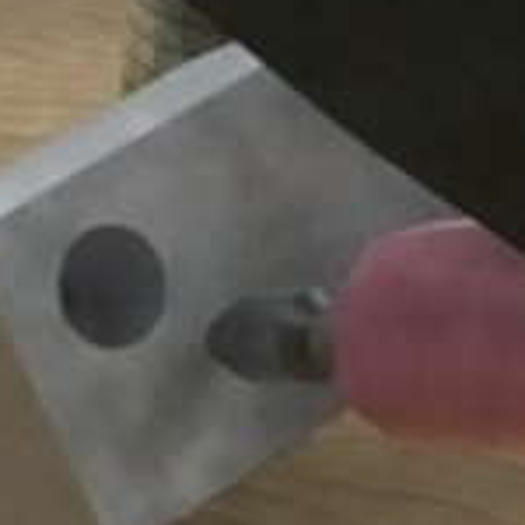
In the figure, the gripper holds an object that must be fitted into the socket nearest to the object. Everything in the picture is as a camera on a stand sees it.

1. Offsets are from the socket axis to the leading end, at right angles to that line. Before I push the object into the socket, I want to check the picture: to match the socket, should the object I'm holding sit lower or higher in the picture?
higher
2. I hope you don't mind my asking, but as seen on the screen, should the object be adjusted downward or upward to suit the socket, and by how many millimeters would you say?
Upward, 4.8 mm
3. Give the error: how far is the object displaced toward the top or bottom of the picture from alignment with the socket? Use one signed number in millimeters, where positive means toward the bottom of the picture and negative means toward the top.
+4.8 mm
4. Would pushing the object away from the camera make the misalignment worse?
Yes
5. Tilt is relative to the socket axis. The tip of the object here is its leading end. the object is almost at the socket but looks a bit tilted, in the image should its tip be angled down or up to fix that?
its tip should be angled down.
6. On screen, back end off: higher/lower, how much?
Lower, 5°
